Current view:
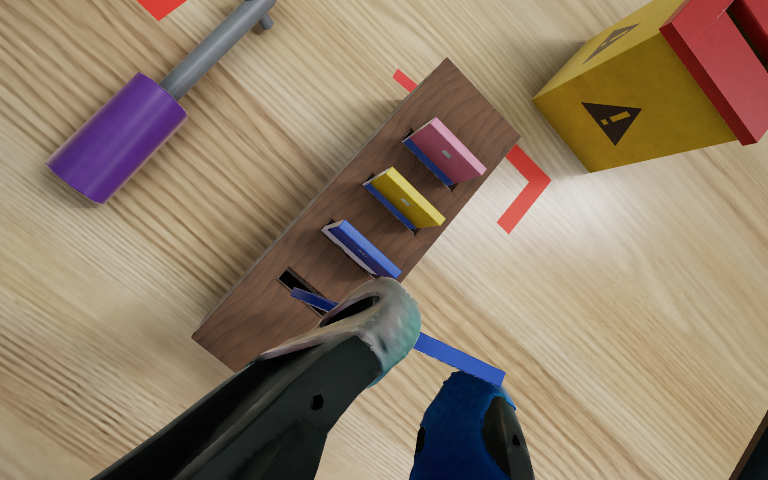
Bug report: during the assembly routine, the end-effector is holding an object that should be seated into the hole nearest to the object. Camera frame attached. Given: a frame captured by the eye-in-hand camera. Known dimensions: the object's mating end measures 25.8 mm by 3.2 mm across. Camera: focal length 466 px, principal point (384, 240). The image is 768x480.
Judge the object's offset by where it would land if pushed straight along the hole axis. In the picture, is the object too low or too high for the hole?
It's too low in the picture.
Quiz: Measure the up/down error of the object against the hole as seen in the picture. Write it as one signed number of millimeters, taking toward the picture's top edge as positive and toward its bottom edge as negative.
-1.4 mm
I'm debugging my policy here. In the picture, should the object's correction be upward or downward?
Upward
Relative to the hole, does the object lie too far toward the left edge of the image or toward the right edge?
It lies too far toward the right edge.
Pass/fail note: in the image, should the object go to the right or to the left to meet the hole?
To the left
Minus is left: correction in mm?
-2.6 mm
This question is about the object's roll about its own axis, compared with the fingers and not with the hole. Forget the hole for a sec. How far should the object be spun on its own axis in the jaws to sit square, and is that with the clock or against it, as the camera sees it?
15 degrees with the clock
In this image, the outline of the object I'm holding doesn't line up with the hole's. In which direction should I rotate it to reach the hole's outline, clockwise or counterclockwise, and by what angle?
Clockwise, 16°.
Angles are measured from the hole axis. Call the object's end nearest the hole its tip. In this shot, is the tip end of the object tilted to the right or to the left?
It's tilted to the left.
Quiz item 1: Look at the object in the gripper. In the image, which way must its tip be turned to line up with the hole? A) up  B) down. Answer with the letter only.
B
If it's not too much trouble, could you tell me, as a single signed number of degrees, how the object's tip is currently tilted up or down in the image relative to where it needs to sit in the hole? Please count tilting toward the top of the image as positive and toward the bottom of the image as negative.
+2°
